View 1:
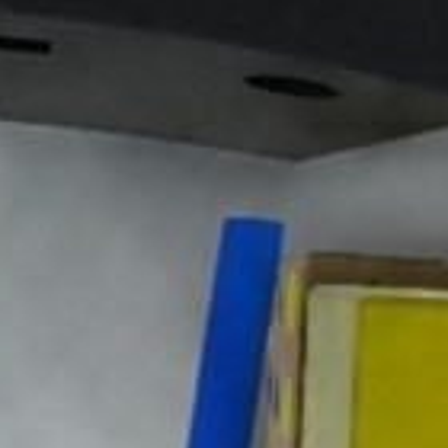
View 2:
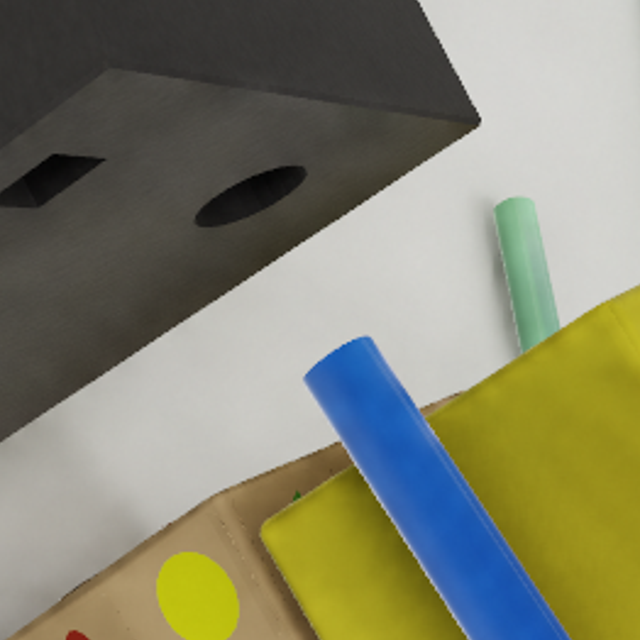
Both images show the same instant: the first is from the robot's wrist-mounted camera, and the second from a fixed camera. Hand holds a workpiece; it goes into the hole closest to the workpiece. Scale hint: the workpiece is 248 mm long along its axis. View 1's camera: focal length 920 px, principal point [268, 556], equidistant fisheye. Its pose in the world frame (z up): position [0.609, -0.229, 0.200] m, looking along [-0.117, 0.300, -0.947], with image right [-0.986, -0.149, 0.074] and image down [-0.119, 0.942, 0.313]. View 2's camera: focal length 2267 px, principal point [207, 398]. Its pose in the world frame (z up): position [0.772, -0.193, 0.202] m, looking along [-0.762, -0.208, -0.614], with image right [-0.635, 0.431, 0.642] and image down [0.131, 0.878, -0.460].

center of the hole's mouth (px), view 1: [293, 87]
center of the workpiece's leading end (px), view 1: [254, 221]
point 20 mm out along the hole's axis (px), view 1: [269, 236]
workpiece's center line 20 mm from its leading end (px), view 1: [231, 377]
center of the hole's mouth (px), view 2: [250, 196]
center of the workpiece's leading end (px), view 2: [335, 358]
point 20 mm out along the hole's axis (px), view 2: [343, 379]
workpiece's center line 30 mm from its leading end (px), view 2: [514, 627]
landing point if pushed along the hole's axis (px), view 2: [249, 187]
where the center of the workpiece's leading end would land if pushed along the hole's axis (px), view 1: [276, 81]
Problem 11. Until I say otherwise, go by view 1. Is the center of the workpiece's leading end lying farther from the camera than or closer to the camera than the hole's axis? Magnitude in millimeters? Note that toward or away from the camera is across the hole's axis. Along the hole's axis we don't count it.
closer, 2.1 mm
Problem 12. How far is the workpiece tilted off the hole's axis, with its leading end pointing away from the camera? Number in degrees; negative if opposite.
+8.0
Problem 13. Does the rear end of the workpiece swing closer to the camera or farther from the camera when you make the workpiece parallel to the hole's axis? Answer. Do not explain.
farther
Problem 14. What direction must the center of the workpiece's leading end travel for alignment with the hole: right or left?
right
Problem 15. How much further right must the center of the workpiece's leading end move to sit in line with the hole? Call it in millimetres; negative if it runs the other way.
+2.2
